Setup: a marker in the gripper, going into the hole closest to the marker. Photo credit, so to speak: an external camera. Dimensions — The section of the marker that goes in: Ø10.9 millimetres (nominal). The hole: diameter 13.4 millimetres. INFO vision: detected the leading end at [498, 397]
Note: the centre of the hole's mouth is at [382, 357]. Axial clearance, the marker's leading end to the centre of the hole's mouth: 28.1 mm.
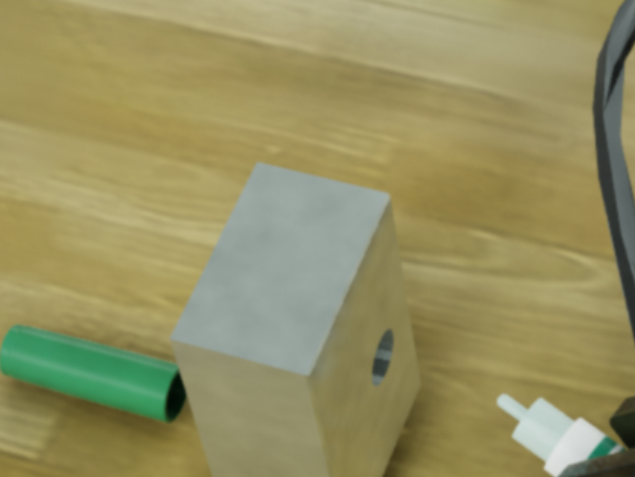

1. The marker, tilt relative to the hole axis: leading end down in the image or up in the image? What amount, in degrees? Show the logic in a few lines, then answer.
Leading end at [498, 397]
20 mm back along its center line: [570, 449]
If it were straight, that would be at [583, 419]
The difference has a component of 32.1 px down in the image
At about 4.51 px/mm, that's 32.1 / 4.51 = 7.1 mm
Its back end leans asin(7.1 / 20) = 21° that way, so its leading end points up in the image
=> Up, 21°
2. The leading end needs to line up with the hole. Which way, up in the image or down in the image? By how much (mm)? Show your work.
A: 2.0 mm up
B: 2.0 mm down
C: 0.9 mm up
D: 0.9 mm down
Leading end at [498, 397], hole at [382, 357]
Gap along the axis ≈ 28.1 mm
Pushed straight in, it lands at [381, 366]
Its miss has a component of 9.0 px down in the image
Scale that way ≈ 4.4 px/mm
Offset = 9.0 / 4.4 = 2.0 mm
=> A
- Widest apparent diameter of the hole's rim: 59 px
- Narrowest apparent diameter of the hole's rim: 16 px
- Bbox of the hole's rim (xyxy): [372, 328, 393, 386]
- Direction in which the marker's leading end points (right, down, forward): [-0.79, -0.56, 0.26]
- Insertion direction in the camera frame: [-0.93, -0.22, 0.31]
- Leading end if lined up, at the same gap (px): [499, 388]
